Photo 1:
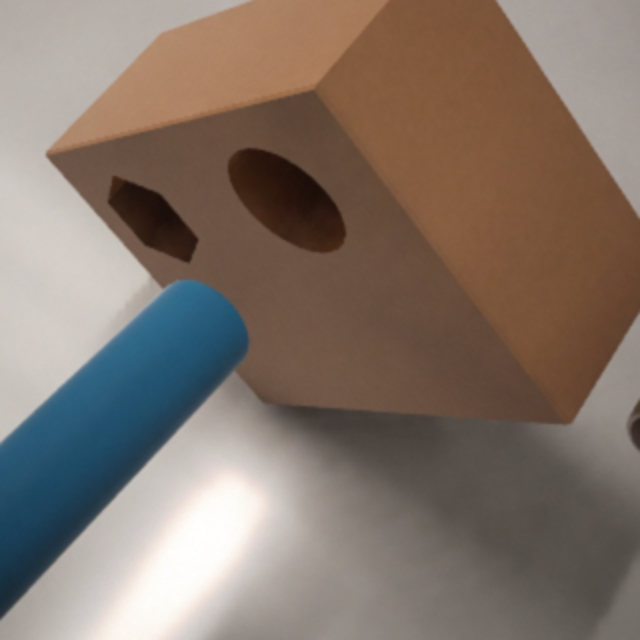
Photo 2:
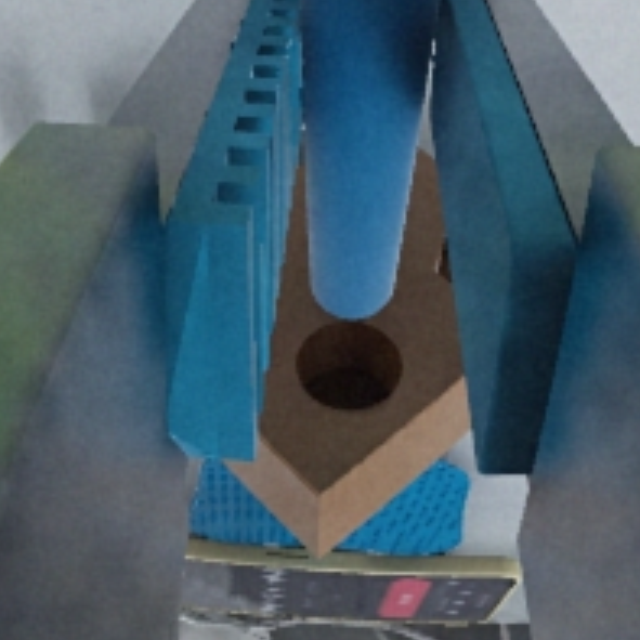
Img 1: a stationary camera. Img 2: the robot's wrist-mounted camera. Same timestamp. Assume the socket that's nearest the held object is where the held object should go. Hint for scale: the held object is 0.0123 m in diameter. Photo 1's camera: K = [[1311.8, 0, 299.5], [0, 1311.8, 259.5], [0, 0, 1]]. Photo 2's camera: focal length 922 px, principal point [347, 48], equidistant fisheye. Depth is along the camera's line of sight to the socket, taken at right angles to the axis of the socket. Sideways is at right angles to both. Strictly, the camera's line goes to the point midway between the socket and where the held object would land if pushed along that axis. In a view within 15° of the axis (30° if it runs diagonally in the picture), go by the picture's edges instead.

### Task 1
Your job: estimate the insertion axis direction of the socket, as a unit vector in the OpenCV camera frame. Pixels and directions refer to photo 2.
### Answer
[-0.04, 0.78, 0.62]
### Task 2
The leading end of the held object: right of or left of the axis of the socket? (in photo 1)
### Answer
Right
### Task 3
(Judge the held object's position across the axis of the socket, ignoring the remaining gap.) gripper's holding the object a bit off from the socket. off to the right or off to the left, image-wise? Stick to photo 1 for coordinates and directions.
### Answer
to the right
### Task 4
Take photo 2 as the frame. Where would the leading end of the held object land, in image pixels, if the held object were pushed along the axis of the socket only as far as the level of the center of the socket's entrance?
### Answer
[348, 343]
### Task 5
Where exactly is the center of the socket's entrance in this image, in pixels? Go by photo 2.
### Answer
[349, 364]
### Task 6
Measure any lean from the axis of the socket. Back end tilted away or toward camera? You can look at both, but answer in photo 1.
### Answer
toward
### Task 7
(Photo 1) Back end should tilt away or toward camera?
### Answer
away
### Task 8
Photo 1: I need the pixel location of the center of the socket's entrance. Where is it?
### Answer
[285, 202]
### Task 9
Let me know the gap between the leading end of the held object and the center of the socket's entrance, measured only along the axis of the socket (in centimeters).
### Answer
1.68 cm
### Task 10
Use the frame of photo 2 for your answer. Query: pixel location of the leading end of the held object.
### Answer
[352, 281]
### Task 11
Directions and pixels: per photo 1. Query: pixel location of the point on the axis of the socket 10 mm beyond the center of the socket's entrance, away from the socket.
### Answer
[237, 260]
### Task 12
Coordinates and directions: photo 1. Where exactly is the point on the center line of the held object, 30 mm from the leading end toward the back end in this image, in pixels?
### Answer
[36, 492]
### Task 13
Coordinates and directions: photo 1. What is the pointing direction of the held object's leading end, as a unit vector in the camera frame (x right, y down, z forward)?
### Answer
[0.52, -0.54, 0.66]
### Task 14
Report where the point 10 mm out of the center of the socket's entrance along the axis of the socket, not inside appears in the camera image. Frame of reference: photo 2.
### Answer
[351, 330]
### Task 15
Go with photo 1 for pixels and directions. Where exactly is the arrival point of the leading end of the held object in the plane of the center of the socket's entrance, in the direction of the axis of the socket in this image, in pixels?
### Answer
[287, 222]
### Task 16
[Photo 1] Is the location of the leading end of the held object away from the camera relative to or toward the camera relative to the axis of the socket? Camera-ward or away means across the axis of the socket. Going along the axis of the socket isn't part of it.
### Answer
Away
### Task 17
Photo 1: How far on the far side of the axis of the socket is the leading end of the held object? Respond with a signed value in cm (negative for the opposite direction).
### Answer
0.37
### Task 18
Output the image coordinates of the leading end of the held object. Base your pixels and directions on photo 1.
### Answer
[206, 322]
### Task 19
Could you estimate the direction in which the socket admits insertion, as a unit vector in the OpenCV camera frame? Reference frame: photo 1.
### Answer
[0.55, -0.70, 0.45]
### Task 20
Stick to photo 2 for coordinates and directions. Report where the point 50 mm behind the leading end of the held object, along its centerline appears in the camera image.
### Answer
[363, 94]
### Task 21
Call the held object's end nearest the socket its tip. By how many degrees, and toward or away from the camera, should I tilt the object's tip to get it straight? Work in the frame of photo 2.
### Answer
15 degrees, toward the camera.
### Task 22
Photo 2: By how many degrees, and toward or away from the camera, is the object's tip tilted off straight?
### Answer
15 degrees, away from the camera.
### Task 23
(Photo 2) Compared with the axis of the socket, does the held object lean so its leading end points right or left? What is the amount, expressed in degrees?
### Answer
0 deg
